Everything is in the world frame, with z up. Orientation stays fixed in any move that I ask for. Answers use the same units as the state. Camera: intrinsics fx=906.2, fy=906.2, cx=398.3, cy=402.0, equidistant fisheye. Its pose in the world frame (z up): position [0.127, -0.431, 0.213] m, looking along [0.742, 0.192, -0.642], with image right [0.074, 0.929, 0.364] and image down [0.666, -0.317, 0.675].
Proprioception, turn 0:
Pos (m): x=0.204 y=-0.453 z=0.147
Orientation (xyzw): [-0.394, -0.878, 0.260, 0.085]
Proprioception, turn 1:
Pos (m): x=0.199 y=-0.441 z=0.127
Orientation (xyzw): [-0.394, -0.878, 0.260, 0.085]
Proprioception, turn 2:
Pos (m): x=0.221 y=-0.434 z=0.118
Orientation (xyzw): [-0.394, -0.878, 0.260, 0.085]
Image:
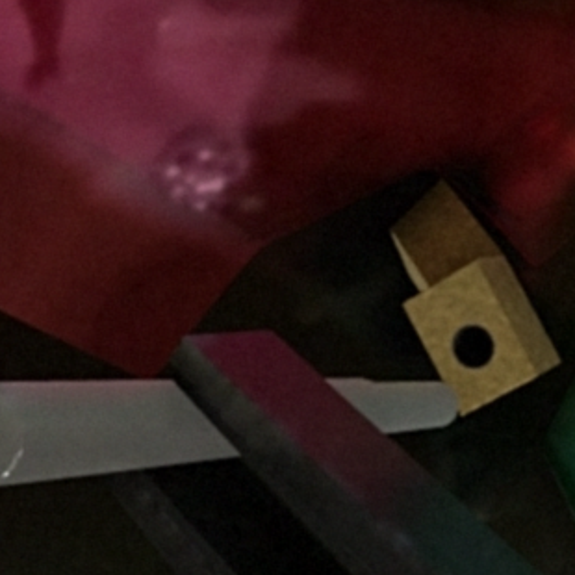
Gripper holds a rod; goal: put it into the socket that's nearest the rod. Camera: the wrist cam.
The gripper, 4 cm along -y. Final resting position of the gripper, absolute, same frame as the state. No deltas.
x=0.221 y=-0.474 z=0.118
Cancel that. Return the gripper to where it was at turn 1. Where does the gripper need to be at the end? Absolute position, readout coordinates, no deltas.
x=0.199 y=-0.441 z=0.127
